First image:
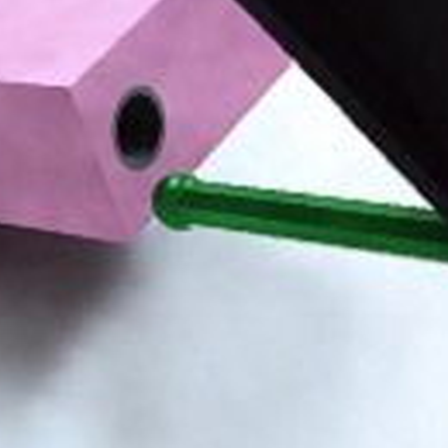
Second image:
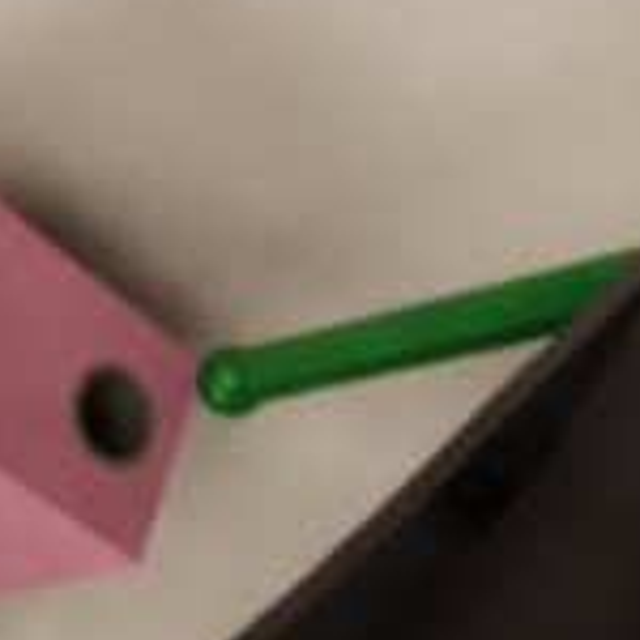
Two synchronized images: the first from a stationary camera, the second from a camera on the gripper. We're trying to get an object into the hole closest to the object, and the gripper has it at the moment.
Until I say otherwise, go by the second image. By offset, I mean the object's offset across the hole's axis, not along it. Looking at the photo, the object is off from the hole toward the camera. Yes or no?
No

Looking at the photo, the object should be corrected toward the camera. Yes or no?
Yes

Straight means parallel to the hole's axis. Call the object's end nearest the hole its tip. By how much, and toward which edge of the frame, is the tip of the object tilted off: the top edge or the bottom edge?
2° toward the top edge

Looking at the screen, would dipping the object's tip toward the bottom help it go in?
Yes

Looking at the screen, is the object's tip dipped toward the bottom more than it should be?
No
